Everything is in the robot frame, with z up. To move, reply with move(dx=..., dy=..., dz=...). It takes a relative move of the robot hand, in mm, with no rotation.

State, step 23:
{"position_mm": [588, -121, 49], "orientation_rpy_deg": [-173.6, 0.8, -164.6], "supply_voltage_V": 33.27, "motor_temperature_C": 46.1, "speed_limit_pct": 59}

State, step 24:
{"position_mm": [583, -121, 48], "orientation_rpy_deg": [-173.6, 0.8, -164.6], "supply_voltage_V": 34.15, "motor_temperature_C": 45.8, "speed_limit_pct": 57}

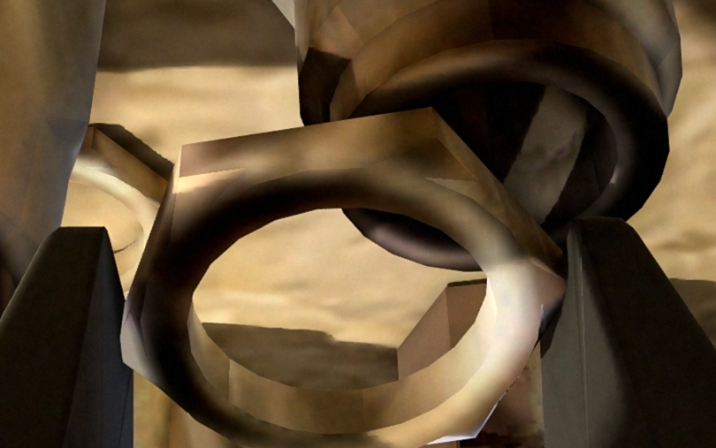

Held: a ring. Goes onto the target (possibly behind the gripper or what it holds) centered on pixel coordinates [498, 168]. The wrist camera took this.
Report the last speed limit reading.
57%

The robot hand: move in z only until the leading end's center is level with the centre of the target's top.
move(dx=0, dy=0, dz=-4)

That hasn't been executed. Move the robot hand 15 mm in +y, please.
move(dx=0, dy=15, dz=0)
